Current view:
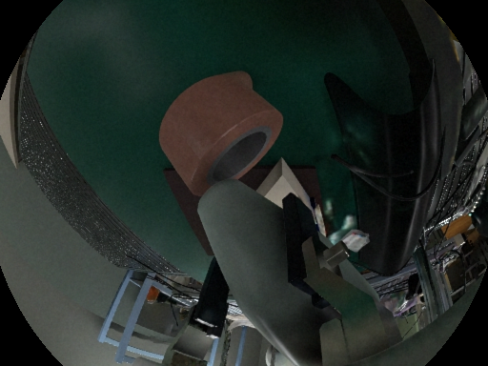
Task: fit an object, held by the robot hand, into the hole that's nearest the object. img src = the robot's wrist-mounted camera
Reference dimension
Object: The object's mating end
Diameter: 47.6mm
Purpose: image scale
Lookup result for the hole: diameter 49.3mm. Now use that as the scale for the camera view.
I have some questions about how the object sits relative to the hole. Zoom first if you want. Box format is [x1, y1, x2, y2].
[70, 86, 350, 366]
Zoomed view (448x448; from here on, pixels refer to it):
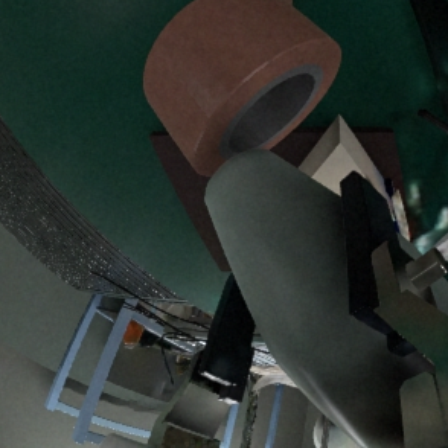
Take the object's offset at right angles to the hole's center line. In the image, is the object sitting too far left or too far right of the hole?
Left
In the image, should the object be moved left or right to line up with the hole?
Right
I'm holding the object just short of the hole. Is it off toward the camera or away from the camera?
It's off toward the camera.
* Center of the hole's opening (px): (273, 115)
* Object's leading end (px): (228, 163)
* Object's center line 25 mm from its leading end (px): (265, 210)
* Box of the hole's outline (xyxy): [228, 73, 315, 152]
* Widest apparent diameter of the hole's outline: 111 px
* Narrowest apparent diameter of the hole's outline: 38 px
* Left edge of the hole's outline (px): (231, 151)
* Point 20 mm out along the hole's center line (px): (303, 148)
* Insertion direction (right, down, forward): [-0.64, -0.74, 0.22]
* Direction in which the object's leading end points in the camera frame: [-0.63, -0.75, 0.22]
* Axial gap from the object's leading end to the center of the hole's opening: 5.5 mm
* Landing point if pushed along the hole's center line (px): (220, 154)
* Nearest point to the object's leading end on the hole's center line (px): (281, 124)
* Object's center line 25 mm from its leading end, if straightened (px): (265, 209)
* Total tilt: 1°
